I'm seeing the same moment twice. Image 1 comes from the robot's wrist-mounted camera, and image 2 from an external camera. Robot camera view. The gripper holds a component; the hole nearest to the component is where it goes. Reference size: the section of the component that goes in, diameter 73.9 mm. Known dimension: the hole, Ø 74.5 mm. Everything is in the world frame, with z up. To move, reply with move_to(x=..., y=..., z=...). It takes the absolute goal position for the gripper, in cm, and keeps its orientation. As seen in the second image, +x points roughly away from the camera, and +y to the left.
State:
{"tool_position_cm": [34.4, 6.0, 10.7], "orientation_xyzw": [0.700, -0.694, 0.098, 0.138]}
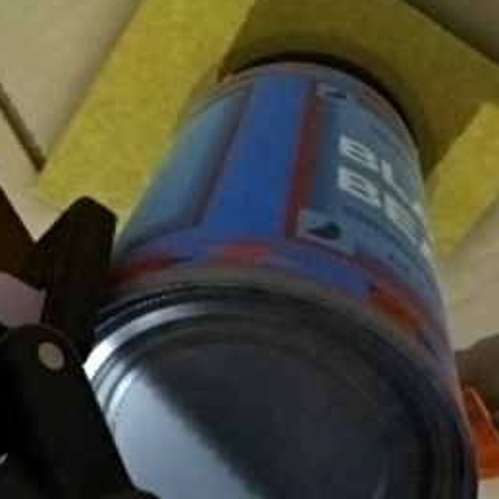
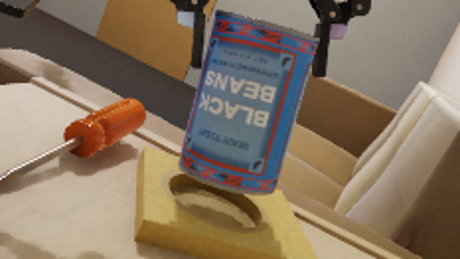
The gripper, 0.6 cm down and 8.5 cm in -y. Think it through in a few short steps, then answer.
Now at [34.4, 6.0, 10.7]
Move by [0.0, -8.5, -0.6]
x: 34.4 + 0.0 = 34.4
y: 6.0 - 8.5 = -2.5
z: 10.7 - 0.6 = 10.1
=> move_to(x=34.4, y=-2.5, z=10.1)
